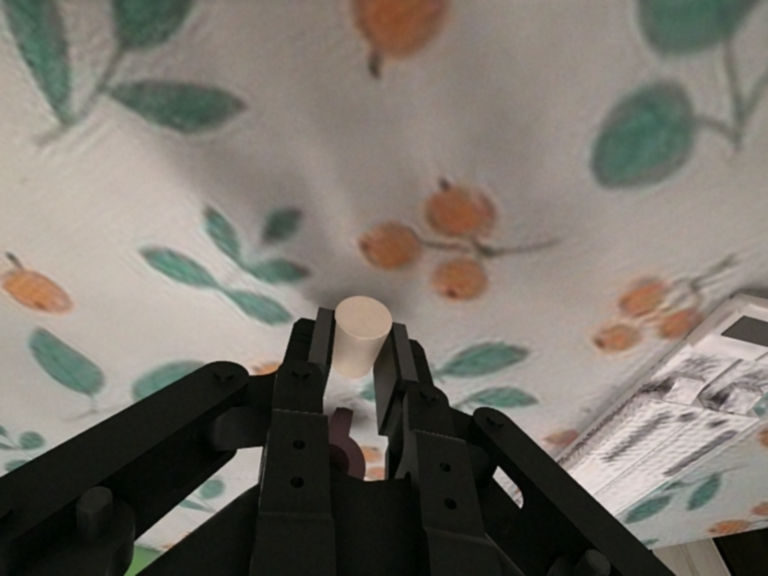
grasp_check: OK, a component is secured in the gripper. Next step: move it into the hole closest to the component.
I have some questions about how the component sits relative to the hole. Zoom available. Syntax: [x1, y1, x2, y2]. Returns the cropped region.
[230, 270, 510, 550]
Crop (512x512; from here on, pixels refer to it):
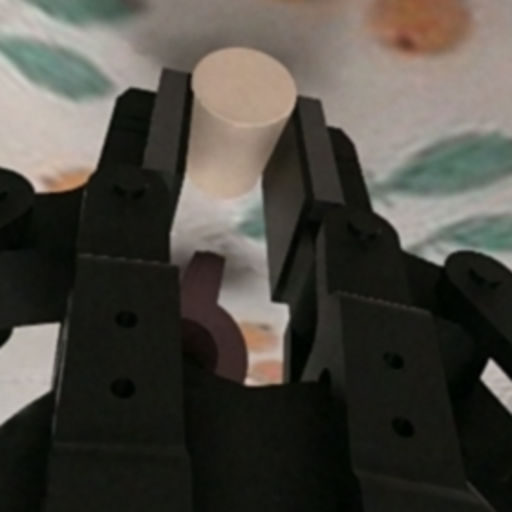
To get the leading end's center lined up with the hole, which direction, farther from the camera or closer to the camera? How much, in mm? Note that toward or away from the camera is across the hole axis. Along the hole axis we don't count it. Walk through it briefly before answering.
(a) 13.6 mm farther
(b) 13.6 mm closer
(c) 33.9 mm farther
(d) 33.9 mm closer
Leading end at (222, 168), hole at (178, 354)
Gap along the axis ≈ 54.6 mm
Pushed straight in, it lands at (187, 304)
Its miss has a component of 51.2 px farther from the camera
Scale that way ≈ 3.77 px/mm
Offset = 51.2 / 3.77 = 13.6 mm
So: b
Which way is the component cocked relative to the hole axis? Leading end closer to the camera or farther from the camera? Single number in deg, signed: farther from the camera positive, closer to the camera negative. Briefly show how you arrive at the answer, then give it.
If it were straight, the component would be seen about 40° from end-on
It's seen about 37° from end-on
Its tail end leans 40 - 37 = 3° closer to the camera, so its leading end points farther from the camera
So: 3
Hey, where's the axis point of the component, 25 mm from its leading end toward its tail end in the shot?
(243, 90)
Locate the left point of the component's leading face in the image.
(185, 159)
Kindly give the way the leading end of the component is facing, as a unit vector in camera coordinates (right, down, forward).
[-0.21, 0.71, 0.67]
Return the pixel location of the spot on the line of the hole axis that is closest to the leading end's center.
(213, 221)
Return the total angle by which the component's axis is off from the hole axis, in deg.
3°
